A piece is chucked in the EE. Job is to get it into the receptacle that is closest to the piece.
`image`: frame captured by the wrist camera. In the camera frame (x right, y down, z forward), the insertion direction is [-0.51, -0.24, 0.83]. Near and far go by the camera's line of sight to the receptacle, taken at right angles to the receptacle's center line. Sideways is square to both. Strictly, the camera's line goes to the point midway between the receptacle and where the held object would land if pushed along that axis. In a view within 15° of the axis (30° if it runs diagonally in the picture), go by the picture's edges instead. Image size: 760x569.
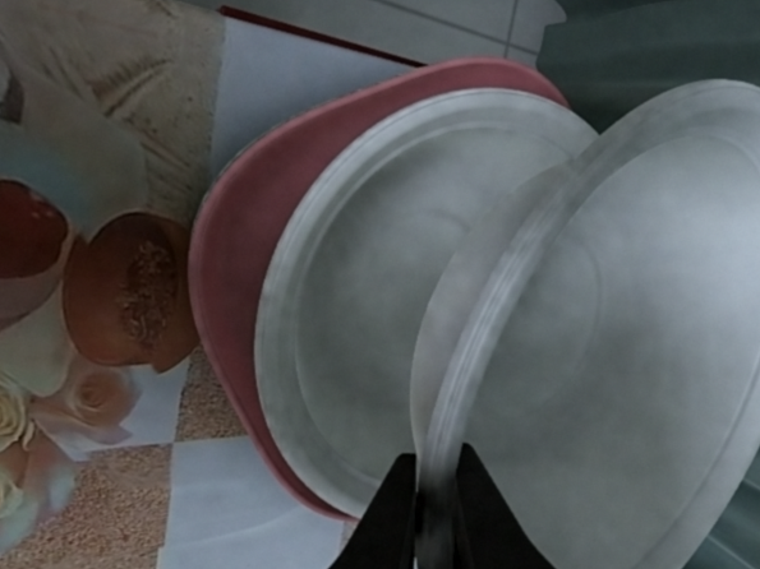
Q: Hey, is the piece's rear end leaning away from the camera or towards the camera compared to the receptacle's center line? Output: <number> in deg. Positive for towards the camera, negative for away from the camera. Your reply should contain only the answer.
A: -9
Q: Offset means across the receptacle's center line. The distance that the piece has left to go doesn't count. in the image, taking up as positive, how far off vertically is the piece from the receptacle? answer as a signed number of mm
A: +5.6 mm
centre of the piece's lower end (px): (532, 325)
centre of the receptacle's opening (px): (489, 323)
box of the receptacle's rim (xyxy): [280, 107, 637, 515]
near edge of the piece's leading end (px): (443, 274)
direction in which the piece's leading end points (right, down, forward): [-0.62, -0.29, 0.73]
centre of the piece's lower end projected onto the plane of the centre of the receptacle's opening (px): (496, 306)
